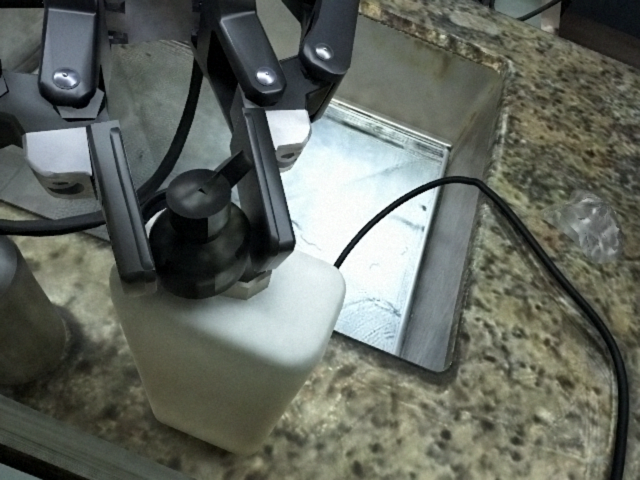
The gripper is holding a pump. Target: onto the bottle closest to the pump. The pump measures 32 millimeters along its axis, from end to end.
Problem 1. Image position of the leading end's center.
(202, 259)
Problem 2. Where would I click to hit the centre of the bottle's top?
(241, 255)
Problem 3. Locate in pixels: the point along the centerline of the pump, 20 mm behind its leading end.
(200, 219)
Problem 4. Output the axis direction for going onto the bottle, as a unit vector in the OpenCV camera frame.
[-0.21, 0.51, 0.84]
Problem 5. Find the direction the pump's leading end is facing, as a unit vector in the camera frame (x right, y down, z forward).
[-0.19, 0.50, 0.84]
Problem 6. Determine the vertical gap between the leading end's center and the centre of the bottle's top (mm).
1.3
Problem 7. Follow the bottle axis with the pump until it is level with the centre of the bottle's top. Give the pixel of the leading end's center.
(202, 261)
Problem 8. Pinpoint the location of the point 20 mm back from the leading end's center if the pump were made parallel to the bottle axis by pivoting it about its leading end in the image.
(202, 219)
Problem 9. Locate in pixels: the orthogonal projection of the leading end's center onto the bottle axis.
(241, 253)
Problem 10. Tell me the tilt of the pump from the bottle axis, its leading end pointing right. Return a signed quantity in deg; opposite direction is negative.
1
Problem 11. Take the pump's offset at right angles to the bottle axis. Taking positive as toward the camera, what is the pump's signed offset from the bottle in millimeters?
+2.6 mm
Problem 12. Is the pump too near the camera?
Yes
